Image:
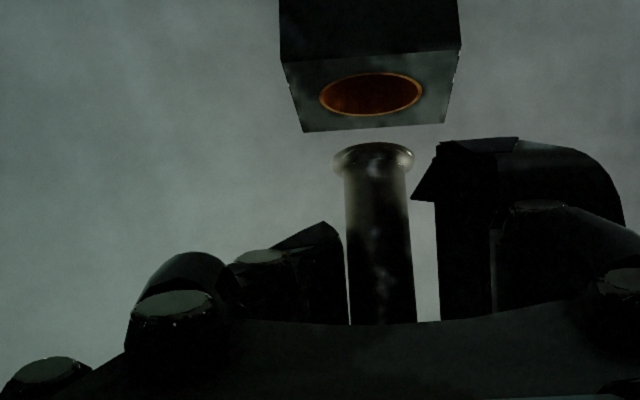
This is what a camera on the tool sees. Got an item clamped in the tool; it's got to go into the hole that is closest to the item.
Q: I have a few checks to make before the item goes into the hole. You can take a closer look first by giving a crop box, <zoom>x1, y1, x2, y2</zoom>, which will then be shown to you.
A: <zoom>180, 40, 540, 400</zoom>
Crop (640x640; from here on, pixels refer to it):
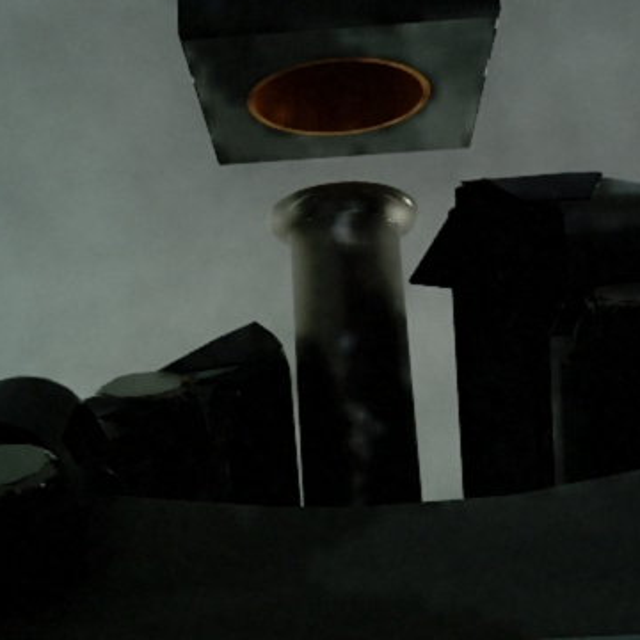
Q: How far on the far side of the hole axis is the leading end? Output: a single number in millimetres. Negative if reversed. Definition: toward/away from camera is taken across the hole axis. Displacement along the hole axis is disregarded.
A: 2
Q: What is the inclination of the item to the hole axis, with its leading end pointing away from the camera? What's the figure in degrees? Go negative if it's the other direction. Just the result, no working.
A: 4
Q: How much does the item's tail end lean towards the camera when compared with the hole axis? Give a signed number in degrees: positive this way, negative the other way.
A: 4
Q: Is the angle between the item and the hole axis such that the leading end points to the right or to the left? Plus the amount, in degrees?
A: 0 degrees
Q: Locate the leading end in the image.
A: (342, 209)
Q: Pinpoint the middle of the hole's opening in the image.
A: (338, 99)
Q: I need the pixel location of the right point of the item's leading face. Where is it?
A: (418, 204)
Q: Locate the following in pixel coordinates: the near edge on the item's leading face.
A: (340, 178)
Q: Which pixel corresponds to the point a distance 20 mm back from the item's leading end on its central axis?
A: (353, 362)
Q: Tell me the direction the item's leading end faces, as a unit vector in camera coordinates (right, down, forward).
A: [-0.04, -0.94, 0.33]
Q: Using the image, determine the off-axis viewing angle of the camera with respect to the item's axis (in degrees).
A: 67
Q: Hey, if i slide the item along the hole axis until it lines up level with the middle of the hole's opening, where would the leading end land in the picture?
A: (335, 104)
